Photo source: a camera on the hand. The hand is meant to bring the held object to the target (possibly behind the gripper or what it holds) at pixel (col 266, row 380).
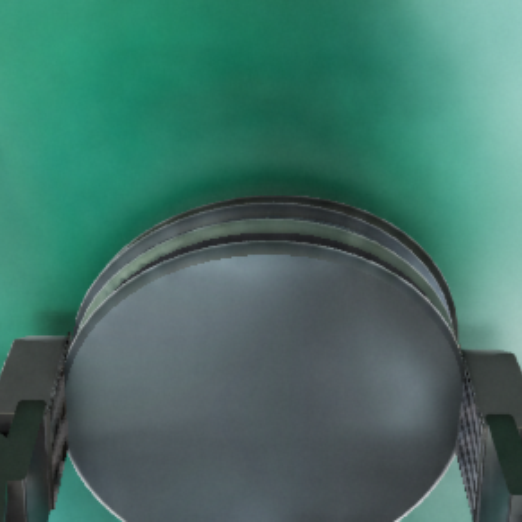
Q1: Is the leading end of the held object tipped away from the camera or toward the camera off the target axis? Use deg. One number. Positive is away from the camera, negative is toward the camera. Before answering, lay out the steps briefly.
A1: Leading end at [263, 403]
10 mm back along its center line: [265, 457]
If it were straight, that would be at [265, 460]
The difference has a component of 2.8 px toward the camera
At about 4.71 px/mm, that's 2.8 / 4.71 = 0.6 mm
Its back end leans asin(0.6 / 10) = 3° that way, so its leading end points away from the camera
Answer: 3

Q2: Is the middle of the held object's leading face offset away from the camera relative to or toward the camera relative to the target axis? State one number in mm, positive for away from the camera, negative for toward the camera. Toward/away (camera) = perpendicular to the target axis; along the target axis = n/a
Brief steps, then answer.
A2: Leading end at [263, 403], target at [266, 380]
Gap along the axis ≈ 7.0 mm
Pushed straight on, it lands at [263, 368]
Its miss has a component of 12.4 px toward the camera
Scale that way ≈ 4.47 px/mm
Offset = 12.4 / 4.47 = 2.8 mm
Answer: -2.8

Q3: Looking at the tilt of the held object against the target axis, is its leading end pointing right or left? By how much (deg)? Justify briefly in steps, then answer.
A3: Leading end at [263, 403]
10 mm back along its center line: [265, 457]
If it were straight, that would be at [265, 460]
The difference has a component of 0.4 px right
At about 6.79 px/mm, that's 0.4 / 6.79 = 0.1 mm
Its back end leans asin(0.1 / 10) = 1° that way, so its leading end points left
Answer: Left, 1°

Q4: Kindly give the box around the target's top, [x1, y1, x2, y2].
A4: [72, 227, 460, 510]

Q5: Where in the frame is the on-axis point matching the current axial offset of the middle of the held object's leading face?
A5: [267, 416]
